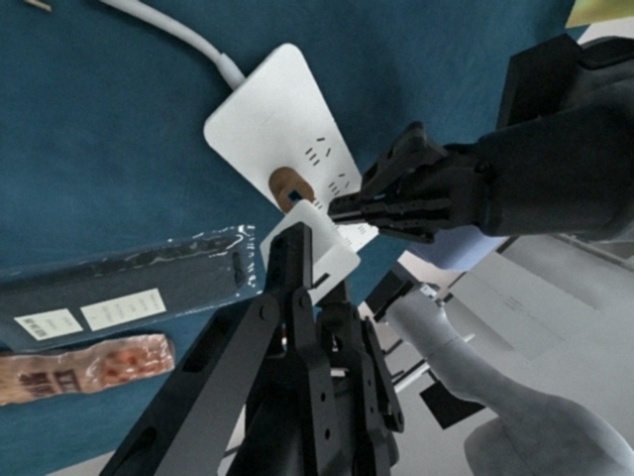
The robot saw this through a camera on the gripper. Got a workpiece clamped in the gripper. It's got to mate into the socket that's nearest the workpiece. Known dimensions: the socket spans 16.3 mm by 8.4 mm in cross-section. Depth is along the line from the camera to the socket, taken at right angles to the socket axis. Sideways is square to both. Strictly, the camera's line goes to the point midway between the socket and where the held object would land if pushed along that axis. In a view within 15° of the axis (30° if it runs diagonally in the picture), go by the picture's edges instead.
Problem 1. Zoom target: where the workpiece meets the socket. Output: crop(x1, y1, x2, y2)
crop(230, 150, 330, 250)
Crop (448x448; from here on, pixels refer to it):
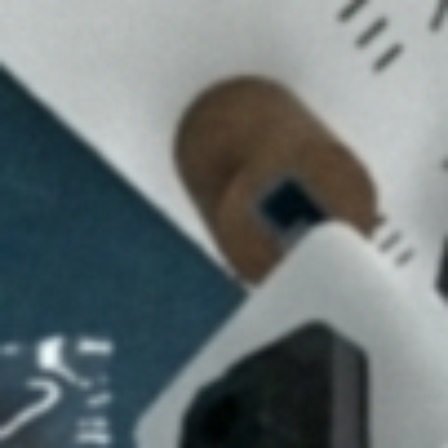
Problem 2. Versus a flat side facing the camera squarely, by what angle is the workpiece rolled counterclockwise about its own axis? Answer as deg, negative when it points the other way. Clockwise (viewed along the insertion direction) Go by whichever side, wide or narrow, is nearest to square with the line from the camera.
16
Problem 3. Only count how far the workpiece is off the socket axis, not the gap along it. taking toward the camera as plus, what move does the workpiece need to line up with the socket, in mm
+2.4 mm
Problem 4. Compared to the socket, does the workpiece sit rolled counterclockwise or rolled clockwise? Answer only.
counterclockwise
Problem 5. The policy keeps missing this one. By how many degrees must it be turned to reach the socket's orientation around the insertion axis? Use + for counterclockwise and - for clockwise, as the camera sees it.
-8°
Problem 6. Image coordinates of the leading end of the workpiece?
(316, 251)
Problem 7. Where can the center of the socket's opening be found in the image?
(301, 223)
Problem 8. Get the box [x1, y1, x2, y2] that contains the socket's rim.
[255, 176, 343, 265]
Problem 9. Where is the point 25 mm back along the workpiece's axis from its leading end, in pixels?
(367, 327)
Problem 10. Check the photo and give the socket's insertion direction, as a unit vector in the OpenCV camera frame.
[-0.40, -0.58, 0.71]
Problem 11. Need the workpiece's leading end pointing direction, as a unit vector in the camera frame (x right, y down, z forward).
[-0.38, -0.60, 0.70]
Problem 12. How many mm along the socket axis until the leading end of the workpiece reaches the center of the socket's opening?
6.5 mm
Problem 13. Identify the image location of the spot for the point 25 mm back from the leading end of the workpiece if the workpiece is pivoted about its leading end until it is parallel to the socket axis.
(370, 324)
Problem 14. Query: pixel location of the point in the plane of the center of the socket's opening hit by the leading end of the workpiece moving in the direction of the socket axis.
(304, 234)
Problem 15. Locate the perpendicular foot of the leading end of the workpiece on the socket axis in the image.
(313, 239)
